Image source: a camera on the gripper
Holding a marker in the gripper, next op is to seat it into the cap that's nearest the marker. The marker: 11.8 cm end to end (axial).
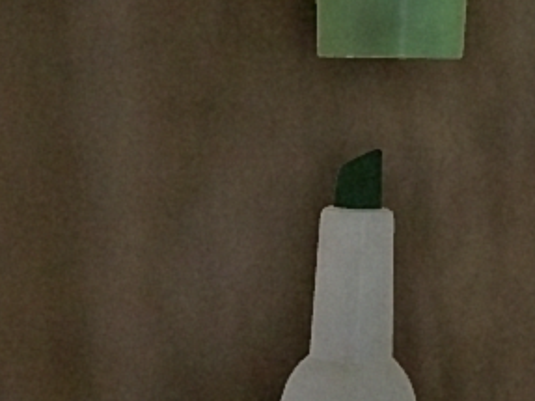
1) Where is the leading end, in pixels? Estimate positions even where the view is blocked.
(367,148)

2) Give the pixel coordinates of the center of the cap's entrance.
(389,57)

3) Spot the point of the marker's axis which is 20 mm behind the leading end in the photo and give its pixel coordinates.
(359,330)

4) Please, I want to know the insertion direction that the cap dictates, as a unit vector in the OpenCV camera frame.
[0.02, -0.98, -0.22]

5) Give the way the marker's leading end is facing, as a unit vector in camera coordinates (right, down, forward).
[0.04, -0.98, -0.18]

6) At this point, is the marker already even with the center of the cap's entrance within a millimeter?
no

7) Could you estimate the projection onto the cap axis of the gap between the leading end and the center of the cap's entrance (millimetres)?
10 mm

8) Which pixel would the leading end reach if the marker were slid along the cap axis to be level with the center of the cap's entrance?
(370,57)

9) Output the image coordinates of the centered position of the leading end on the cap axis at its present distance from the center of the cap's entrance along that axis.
(387,147)

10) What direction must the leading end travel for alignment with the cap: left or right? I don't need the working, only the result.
right

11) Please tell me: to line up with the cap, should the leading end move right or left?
right

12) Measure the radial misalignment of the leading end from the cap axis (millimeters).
3 mm
